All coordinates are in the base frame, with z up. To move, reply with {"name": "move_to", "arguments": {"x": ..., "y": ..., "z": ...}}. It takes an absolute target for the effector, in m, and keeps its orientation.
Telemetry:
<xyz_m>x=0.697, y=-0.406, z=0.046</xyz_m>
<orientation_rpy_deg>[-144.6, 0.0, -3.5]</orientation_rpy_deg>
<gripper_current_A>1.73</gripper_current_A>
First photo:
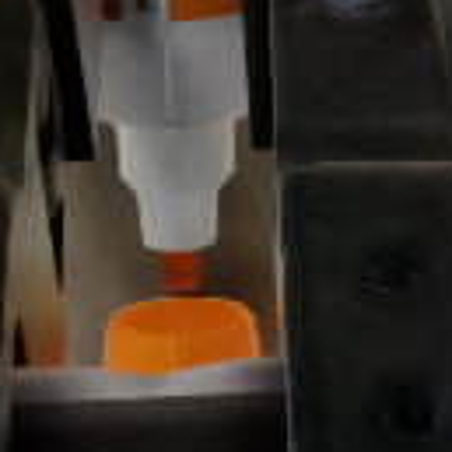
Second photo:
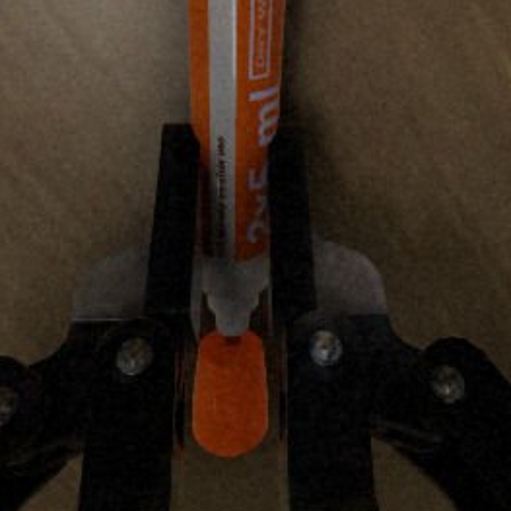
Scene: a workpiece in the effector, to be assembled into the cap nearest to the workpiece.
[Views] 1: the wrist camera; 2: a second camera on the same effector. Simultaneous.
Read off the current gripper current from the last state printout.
1.73 A
